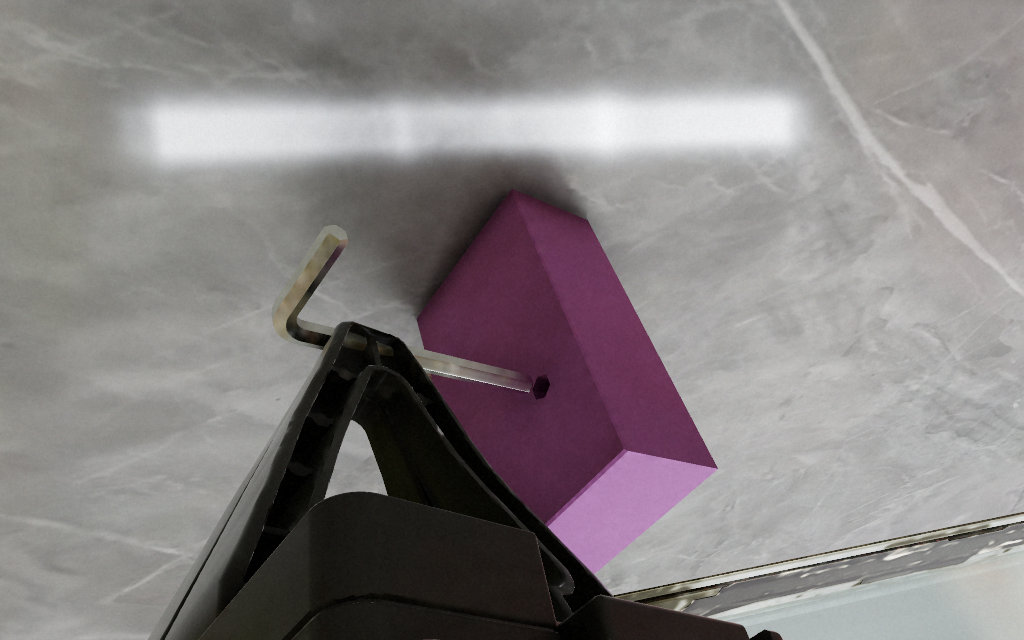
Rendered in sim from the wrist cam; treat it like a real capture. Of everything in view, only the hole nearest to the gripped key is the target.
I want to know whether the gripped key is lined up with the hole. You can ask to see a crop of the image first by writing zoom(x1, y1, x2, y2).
zoom(420, 280, 590, 450)
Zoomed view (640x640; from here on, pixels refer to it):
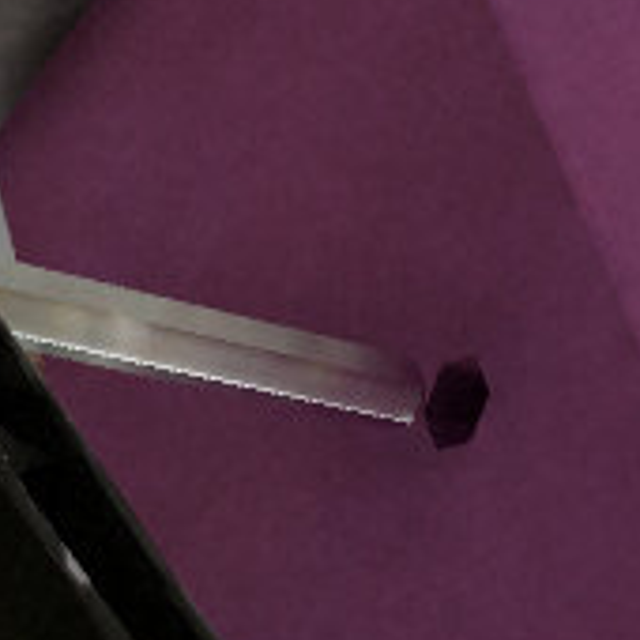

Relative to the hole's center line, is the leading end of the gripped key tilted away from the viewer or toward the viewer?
Away

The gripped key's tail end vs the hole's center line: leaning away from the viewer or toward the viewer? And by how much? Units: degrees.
Toward, 5°

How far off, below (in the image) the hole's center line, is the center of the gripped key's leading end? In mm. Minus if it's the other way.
0.2

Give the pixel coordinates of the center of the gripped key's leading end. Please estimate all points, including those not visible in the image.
[406, 395]

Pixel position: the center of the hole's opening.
[455, 402]

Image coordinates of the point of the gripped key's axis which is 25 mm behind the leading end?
[65, 312]

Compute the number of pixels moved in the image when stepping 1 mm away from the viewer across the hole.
10.3

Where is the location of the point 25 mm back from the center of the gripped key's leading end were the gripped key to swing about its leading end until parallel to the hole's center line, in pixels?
[45, 307]

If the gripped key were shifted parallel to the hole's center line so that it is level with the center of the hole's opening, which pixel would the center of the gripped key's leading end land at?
[452, 406]

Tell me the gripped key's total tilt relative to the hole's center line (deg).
5°
